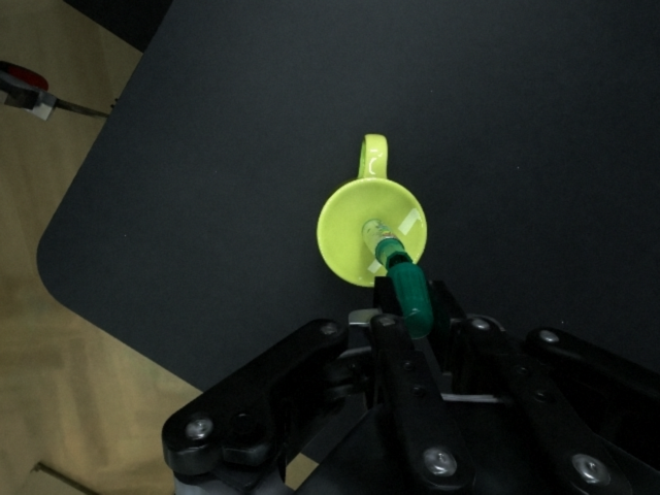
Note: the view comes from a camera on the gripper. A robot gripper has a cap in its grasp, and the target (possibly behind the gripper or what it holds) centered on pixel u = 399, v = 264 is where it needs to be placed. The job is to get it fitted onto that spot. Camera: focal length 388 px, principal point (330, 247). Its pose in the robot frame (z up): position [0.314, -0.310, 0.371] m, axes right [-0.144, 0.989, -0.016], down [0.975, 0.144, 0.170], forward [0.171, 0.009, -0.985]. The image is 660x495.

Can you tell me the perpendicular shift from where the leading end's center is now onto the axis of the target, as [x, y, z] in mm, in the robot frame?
[-4.7, -2.1, 0.0]
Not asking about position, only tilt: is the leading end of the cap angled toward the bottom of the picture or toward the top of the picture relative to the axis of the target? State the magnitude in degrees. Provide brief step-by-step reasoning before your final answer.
Leading end at (404, 278)
30 mm back along its center line: (413, 322)
If it were straight, that would be at (418, 298)
The difference has a component of 25.2 px toward the bottom of the picture
At about 2.55 px/mm, that's 25.2 / 2.55 = 9.9 mm
Its back end leans asin(9.9 / 30) = 19° that way, so its leading end points toward the top of the picture
=> up, 19°
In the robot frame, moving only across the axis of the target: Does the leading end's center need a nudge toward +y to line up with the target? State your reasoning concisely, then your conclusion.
Move to the right ≈ -1.4 mm, along [-0.14, 0.99, 0.00]
Move toward the bottom of the picture ≈ -5.0 mm, along [0.99, 0.14, 0.00]
y: -1.4 × 0.99 + -5.0 × 0.14 = -2.1 mm
=> no
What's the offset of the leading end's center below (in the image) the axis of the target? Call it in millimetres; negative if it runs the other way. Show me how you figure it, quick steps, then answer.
Leading end at (404, 278), target at (399, 264)
Gap along the axis ≈ 6.2 mm
Pushed straight on, it lands at (401, 275)
Its miss has a component of 10.5 px toward the bottom of the picture
Scale that way ≈ 2.11 px/mm
Offset = 10.5 / 2.11 = 5.0 mm
=> 5.0
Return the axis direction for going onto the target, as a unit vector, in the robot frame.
[0.00, 0.00, -1.00]
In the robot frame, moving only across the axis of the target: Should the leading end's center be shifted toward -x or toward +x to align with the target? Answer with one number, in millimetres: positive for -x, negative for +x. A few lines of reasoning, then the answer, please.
Move to the right ≈ -1.4 mm, along [-0.14, 0.99, 0.00]
Move toward the bottom of the picture ≈ -5.0 mm, along [0.99, 0.14, 0.00]
x: -1.4 × -0.14 + -5.0 × 0.99 = -4.8 mm
=> 4.8
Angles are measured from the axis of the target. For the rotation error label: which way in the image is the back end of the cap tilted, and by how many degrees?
Left, 2°
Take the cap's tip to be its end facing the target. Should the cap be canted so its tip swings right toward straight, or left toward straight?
Left
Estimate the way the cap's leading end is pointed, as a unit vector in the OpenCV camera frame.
[0.04, -0.49, 0.87]
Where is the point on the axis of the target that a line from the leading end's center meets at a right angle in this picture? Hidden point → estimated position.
(401, 267)
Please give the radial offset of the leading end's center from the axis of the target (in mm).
5.2 mm
